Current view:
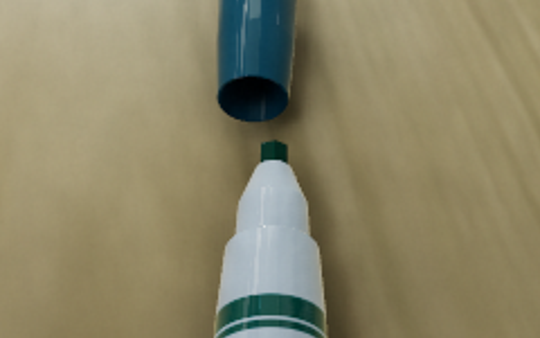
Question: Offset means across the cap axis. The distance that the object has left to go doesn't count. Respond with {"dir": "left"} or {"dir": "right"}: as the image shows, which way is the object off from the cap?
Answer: {"dir": "right"}

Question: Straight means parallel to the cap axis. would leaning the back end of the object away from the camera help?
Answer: yes
